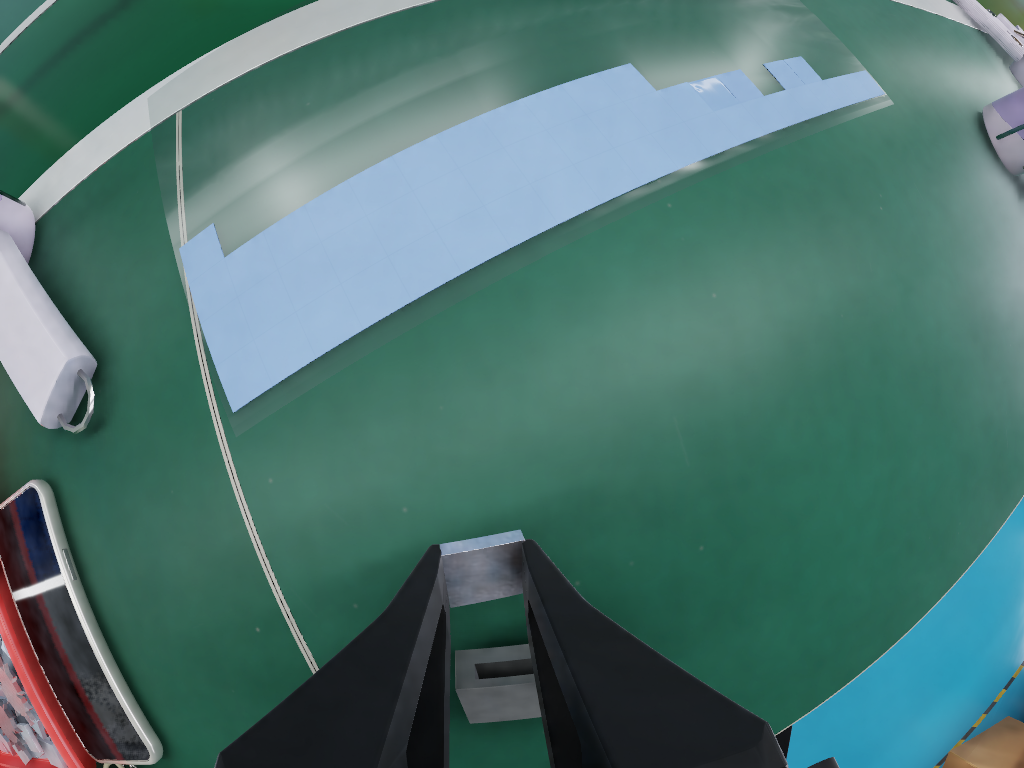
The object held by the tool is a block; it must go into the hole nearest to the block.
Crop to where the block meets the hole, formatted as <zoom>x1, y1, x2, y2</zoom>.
<zoom>420, 500, 610, 690</zoom>
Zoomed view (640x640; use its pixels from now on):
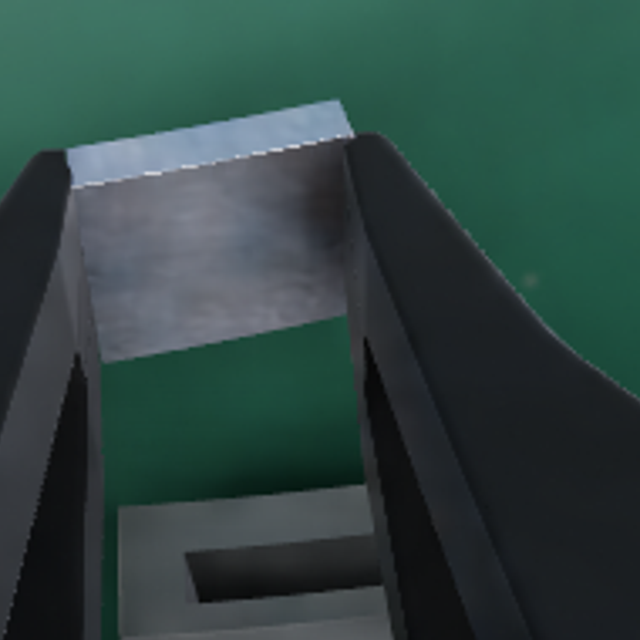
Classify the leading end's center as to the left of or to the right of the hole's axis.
left
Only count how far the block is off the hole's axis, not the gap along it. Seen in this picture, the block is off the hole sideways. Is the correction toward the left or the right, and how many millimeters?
Toward the right, 2.7 mm
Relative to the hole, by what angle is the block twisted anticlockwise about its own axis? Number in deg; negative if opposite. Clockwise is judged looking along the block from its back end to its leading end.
11
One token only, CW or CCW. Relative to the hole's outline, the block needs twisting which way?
CW
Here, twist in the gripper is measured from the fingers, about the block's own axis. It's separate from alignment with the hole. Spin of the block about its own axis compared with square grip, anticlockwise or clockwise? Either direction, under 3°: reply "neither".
anticlockwise
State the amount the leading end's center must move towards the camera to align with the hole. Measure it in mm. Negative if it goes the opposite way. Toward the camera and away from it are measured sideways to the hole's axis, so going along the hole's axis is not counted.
6.0
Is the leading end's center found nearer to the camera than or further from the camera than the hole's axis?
further
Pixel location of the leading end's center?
[224, 321]
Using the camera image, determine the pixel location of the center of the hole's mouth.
[305, 567]
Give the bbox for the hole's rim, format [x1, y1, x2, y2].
[183, 527, 429, 604]
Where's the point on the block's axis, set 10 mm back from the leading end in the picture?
[217, 237]
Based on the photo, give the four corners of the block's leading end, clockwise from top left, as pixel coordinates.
[94, 326], [341, 277], [355, 313], [102, 364]
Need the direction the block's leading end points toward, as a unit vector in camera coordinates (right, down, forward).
[0.02, 0.91, 0.42]
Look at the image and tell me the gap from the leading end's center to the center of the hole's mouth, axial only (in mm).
31.6 mm
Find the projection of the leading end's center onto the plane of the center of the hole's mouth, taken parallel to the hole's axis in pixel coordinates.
[265, 519]
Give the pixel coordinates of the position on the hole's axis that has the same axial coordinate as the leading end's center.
[270, 375]
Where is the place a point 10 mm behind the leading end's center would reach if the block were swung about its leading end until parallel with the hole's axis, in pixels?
[208, 240]
